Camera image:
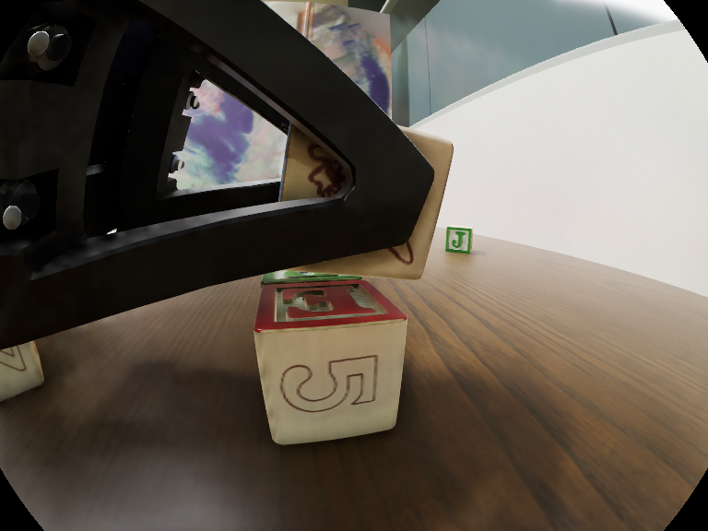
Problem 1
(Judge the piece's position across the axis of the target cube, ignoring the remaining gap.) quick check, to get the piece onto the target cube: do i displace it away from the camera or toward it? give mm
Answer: toward the camera, 5.1 mm
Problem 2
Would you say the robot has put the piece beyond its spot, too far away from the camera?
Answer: Yes
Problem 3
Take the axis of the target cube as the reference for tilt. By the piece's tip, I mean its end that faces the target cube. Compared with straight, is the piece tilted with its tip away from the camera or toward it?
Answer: It's tilted with its tip away from the camera.
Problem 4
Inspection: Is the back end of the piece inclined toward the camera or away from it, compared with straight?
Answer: The back end is inclined 10° toward the camera.
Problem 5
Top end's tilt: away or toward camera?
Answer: toward
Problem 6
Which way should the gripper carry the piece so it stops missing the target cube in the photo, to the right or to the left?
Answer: It should carry it to the left.
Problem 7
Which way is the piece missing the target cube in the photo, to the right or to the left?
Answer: It's missing it to the right.
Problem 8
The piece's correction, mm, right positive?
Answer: -3.5 mm
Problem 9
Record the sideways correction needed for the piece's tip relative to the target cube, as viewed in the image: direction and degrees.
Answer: Right, 9°
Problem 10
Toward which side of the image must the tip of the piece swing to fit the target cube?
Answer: Right
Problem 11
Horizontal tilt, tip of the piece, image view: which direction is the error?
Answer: Left
